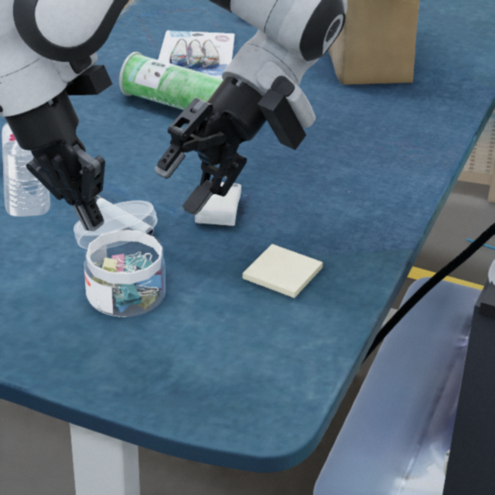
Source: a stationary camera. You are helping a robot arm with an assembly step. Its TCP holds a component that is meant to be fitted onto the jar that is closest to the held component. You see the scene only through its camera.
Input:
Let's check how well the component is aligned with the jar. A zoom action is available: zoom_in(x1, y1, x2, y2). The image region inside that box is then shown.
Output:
zoom_in(50, 190, 200, 340)
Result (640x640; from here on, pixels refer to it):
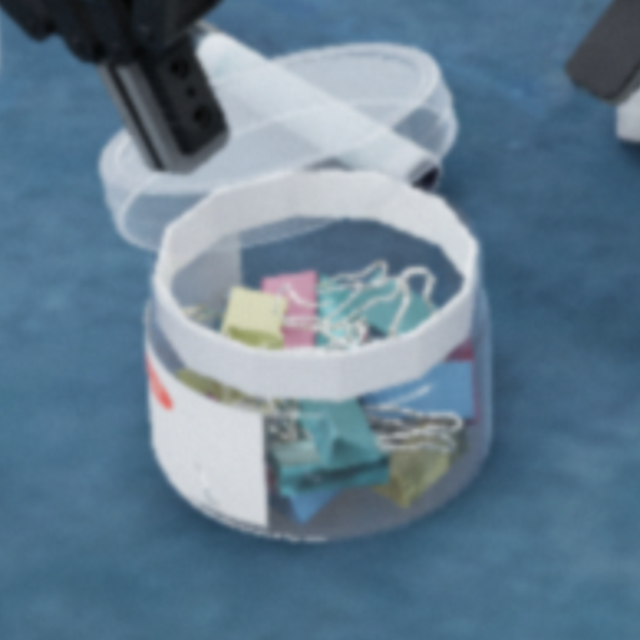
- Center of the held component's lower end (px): (287, 175)
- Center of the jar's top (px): (315, 260)
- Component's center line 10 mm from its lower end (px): (277, 143)
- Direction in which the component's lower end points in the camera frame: [0.25, 0.90, 0.37]
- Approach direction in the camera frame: [-0.02, 0.81, 0.58]
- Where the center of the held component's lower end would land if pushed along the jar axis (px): (290, 242)
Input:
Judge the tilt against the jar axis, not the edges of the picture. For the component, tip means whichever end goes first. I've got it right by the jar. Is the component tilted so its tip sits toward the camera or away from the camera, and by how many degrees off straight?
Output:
Tip toward the camera, 15°
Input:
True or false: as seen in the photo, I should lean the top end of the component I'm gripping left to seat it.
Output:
False
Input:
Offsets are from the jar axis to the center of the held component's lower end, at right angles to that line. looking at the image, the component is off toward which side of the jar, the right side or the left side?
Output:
the left side
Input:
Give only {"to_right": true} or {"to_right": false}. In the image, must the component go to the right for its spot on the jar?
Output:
{"to_right": true}
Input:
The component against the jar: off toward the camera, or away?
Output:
away
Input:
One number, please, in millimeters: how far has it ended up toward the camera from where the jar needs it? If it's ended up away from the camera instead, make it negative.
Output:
-9.4 mm
